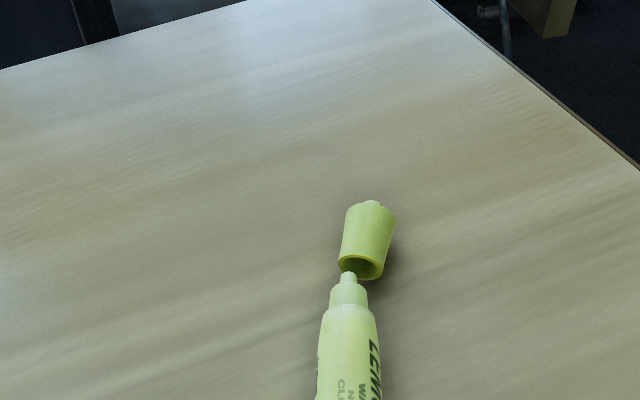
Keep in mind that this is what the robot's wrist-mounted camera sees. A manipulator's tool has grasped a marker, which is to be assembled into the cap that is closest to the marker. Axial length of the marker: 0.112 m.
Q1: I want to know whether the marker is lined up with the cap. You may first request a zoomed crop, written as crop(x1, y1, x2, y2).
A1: crop(270, 210, 430, 370)
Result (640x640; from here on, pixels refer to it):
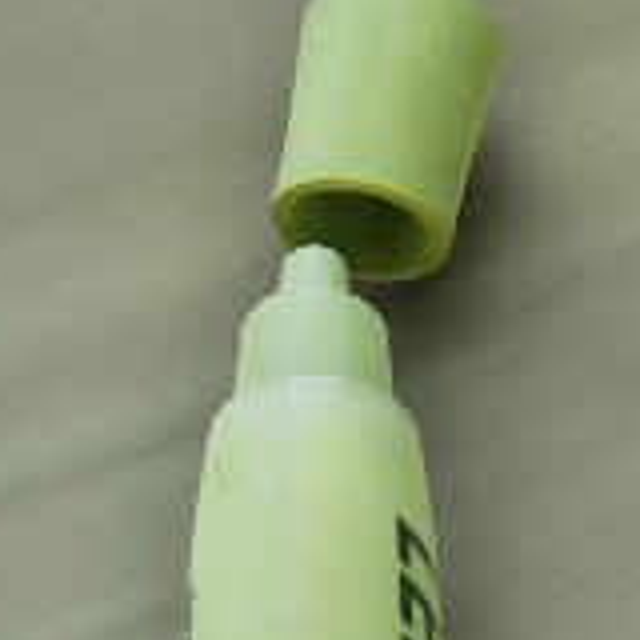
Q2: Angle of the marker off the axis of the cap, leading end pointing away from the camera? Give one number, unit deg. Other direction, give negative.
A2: 11
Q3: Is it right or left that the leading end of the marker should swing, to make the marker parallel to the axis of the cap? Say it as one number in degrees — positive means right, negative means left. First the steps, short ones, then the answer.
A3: Leading end at (314, 248)
30 mm back along its center line: (313, 566)
If it were straight, that would be at (232, 589)
The difference has a component of 73.7 px right
At about 13.79 px/mm, that's 73.7 / 13.79 = 5.3 mm
Its rear end leans asin(5.3 / 30) = 10° that way, so its leading end points left
So: 10
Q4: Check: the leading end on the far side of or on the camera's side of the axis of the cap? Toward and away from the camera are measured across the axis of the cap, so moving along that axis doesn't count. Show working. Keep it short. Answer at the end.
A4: Leading end at (314, 248), cap at (358, 232)
Gap along the axis ≈ 3.9 mm
Pushed straight in, it lands at (323, 210)
Its miss has a component of 13.8 px towards the camera
Scale that way ≈ 6.17 px/mm
Offset = 13.8 / 6.17 = 2.2 mm
So: camera's side
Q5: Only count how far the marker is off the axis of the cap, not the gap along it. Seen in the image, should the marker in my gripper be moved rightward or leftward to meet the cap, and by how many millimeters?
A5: Rightward, 3.4 mm
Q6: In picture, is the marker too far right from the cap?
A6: No
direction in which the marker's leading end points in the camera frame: [0.05, -0.64, 0.76]
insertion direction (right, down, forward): [0.24, -0.75, 0.62]
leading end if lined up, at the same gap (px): (350, 271)
